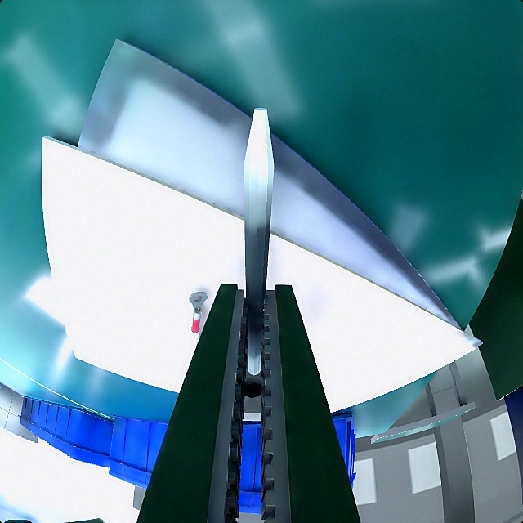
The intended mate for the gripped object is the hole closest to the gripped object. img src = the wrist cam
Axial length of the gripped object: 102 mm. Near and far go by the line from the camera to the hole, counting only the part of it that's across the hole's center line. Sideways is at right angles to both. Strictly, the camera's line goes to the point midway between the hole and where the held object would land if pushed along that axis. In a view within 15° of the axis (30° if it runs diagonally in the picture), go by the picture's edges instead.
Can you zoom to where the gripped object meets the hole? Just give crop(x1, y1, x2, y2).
crop(190, 320, 290, 420)
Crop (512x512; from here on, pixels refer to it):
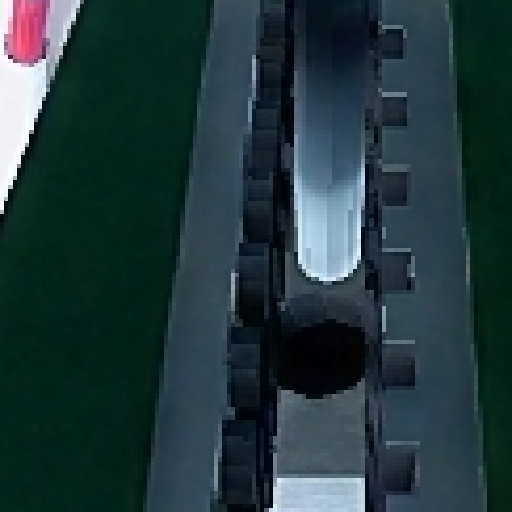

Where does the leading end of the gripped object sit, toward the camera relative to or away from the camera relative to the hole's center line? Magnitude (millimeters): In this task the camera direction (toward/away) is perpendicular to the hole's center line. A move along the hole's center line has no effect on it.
2.4 mm away

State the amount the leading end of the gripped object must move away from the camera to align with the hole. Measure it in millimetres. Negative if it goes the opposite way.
-2.4

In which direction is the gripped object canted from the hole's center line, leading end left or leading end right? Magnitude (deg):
7° left

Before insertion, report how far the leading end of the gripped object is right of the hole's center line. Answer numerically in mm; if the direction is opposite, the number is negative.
+3.8
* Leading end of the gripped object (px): x=328, y=257
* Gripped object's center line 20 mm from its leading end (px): x=330, y=161
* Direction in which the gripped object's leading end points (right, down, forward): [-0.03, 0.72, 0.69]
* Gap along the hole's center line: 14.8 mm
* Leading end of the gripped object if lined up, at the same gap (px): x=296, y=295
